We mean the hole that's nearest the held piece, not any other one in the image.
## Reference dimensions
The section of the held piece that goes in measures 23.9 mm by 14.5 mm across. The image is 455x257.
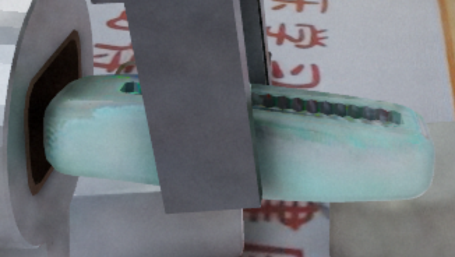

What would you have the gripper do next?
Tilt the held piece's rear end 5° towards the camera, pivoting on its leading end. Turn it 8° counterclockwise, as seen from its rear end. Move the held piece 2 mm up in the image and 6 mm away from the camera. Then slide it straight in.
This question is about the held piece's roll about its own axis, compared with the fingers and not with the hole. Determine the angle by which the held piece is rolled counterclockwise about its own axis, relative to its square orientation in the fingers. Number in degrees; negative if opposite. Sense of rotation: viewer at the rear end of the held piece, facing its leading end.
-12
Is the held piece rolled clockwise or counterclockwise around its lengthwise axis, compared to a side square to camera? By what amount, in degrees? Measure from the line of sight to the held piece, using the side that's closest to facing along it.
Counterclockwise, 19°
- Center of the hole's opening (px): (55, 109)
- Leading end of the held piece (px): (50, 119)
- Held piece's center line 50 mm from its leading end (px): (328, 144)
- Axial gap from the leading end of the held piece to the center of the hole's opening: 1 mm
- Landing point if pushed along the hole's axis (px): (45, 119)
